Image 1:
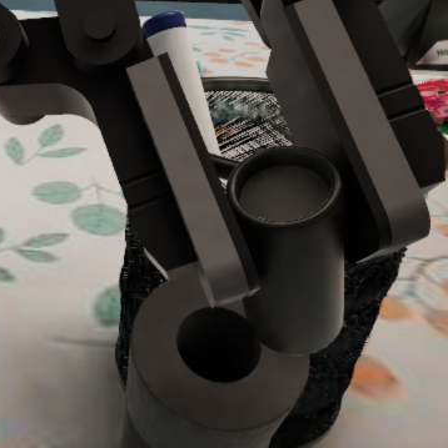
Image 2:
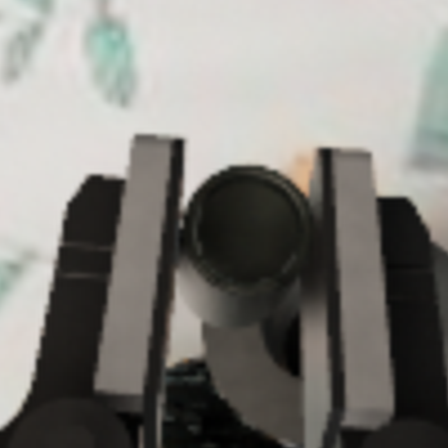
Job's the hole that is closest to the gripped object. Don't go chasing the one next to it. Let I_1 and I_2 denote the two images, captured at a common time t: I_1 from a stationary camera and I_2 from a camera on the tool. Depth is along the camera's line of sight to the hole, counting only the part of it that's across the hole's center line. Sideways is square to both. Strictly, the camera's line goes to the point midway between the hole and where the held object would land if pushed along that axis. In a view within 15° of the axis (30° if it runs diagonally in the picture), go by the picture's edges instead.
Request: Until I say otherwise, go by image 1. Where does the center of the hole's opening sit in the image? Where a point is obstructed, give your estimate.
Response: (218, 343)
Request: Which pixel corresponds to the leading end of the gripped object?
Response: (293, 314)
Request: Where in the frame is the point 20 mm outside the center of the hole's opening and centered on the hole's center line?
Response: (234, 298)
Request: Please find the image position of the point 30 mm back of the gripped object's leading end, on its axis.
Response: (285, 222)
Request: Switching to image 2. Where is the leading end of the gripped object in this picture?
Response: (232, 271)
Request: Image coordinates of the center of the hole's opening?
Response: (315, 324)
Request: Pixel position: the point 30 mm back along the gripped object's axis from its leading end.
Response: (244, 240)
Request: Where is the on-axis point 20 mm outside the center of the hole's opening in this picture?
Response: (296, 299)
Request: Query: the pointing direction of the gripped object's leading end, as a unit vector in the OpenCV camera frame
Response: [-0.06, 0.31, 0.95]
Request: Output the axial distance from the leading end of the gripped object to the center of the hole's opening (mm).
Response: 18 mm
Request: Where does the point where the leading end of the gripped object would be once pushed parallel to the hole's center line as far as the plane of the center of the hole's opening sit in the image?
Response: (253, 295)
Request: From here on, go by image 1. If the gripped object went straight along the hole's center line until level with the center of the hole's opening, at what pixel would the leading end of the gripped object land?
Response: (272, 352)
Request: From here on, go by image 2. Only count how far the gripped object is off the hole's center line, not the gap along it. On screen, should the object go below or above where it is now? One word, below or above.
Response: below
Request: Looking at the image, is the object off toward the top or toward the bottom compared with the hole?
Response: It's off toward the top of the image.
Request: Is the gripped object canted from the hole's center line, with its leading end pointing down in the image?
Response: No
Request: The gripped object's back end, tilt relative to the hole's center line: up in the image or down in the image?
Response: Down
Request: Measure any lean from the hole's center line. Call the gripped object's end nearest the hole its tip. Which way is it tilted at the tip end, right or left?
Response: left
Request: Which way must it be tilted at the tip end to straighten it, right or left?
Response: right
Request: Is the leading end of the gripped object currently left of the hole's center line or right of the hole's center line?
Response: Left
